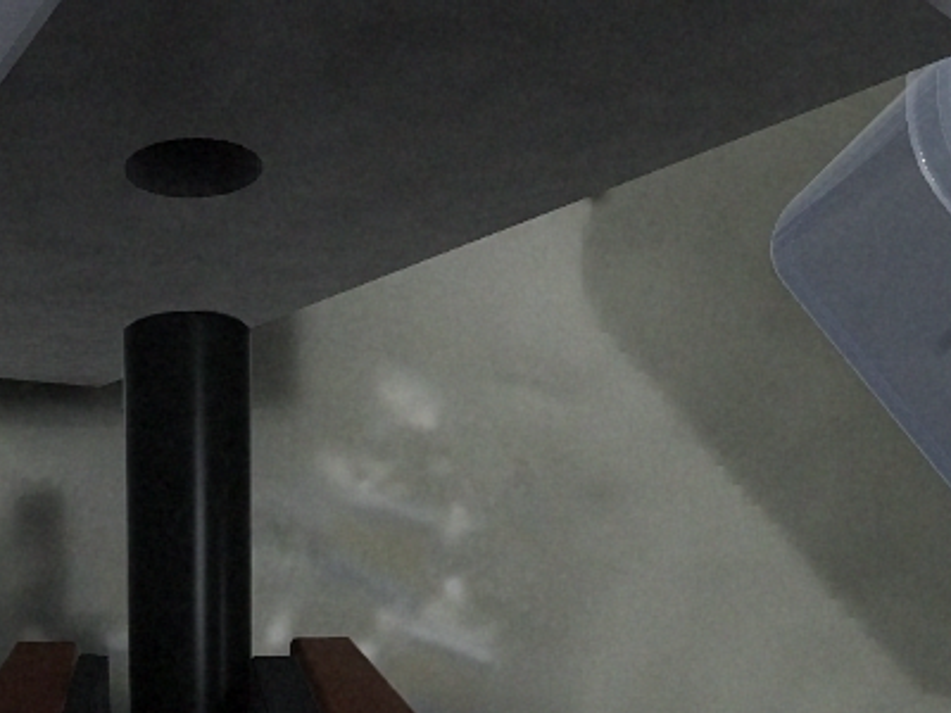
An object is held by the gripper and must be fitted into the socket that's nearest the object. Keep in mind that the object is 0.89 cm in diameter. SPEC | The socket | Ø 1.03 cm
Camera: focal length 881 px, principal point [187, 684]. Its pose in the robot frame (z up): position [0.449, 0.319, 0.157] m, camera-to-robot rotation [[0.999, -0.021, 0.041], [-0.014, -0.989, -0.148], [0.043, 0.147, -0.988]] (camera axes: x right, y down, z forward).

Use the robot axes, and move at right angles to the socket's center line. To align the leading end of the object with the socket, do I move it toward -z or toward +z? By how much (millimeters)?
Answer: -z, 5.9 mm
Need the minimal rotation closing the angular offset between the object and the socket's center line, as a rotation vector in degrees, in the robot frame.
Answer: [2, 0, 0]
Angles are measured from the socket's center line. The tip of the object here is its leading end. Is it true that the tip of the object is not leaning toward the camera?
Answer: Yes
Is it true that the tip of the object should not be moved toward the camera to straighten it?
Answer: No
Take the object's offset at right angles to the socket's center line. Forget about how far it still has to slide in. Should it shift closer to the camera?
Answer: No
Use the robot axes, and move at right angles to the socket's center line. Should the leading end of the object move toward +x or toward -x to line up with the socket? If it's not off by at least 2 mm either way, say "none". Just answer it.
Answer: none
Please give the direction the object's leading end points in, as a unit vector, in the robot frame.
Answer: [0.00, 1.00, -0.03]
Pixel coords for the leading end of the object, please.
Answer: [186, 326]
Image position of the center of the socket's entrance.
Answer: [193, 170]
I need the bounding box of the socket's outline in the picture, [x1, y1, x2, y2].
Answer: [123, 138, 262, 198]
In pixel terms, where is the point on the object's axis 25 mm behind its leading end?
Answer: [190, 683]
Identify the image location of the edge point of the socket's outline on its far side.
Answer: [193, 198]
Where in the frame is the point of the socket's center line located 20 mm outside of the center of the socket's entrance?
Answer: [196, 448]
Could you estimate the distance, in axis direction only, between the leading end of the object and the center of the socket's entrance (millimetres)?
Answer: 12.4 mm
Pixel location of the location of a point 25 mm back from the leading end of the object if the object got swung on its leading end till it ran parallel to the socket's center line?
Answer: [191, 681]
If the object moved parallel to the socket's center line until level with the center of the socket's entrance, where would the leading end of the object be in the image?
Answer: [183, 133]
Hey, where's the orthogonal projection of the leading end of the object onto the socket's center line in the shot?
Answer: [195, 345]
